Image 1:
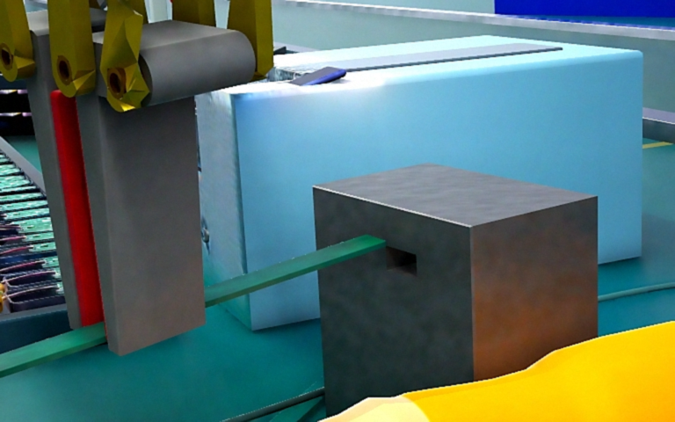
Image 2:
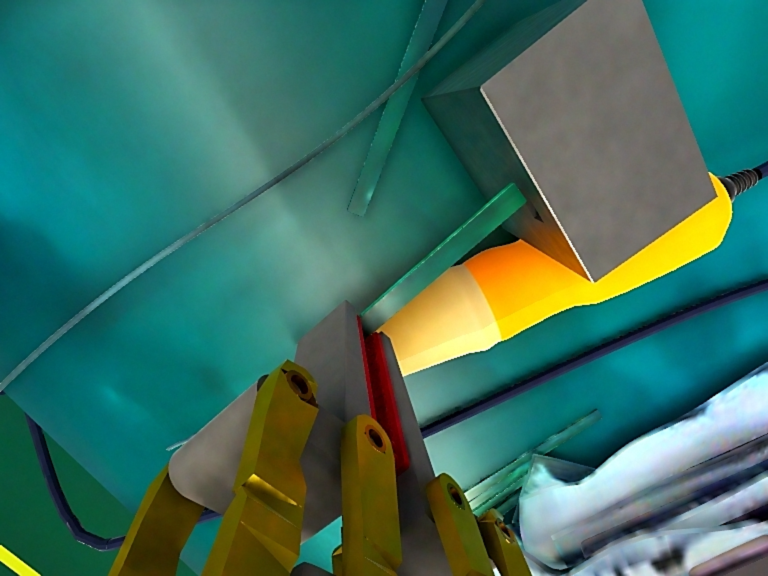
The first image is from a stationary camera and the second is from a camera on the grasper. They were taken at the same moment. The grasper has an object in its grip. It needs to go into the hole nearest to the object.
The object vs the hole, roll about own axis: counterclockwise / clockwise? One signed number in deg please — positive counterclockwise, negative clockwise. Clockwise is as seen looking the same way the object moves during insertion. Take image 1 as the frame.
-5

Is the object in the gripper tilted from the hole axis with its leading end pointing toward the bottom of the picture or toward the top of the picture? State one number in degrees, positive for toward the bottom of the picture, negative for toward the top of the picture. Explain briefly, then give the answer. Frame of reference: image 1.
Leading end at (376, 240)
50 mm back along its center line: (226, 290)
If it were straight, that would be at (215, 278)
The difference has a component of 14.4 px toward the bottom of the picture
At about 4.06 px/mm, that's 14.4 / 4.06 = 3.5 mm
Its back end leans asin(3.5 / 50) = 4° that way, so its leading end points toward the top of the picture
Answer: -4

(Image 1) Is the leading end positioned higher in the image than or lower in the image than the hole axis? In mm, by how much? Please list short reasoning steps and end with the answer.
Leading end at (376, 240), hole at (401, 262)
Gap along the axis ≈ 1.9 mm
Pushed straight in, it lands at (382, 238)
Its miss has a component of 27.3 px toward the top of the picture
Scale that way ≈ 3.7 px/mm
Offset = 27.3 / 3.7 = 7.4 mm
Answer: higher, 7.4 mm

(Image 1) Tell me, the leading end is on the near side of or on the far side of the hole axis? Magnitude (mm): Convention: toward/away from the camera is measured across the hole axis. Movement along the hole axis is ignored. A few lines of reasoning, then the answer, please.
Image 1: leading end at (376, 240), hole at (401, 262)
Image 2: leading end at (519, 191), hole at (529, 204)
Let g be the gap along the axis, d the offset away from image 1's camera, and s the offset downward in image 1
s ≈ -7.4 mm
In image 1 it looks 4.9 mm out along the axis: 0.81 g + 0.58 d + 0.01 s = 4.9
In image 2 it looks -5.2 mm across the axis (down is positive): -1.0 d - 0.1 s = -5.2
Solving: g = 1.9 mm, d = 5.9 mm
Answer: far side, 5.9 mm
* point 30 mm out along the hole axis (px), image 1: (308, 286)
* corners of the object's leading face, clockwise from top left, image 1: (366, 233), (386, 240), (386, 246), (366, 239)
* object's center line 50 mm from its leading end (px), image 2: (399, 295)
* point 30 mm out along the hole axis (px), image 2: (455, 260)
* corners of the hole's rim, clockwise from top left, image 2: (515, 186), (524, 190), (544, 222), (534, 218)
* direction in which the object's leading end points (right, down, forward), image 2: [0.74, -0.65, -0.20]
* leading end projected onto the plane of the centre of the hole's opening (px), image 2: (524, 187)

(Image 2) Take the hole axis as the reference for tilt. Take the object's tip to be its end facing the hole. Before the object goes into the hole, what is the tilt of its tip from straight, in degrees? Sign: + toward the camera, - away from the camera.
+4°

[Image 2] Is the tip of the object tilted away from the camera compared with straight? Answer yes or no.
no
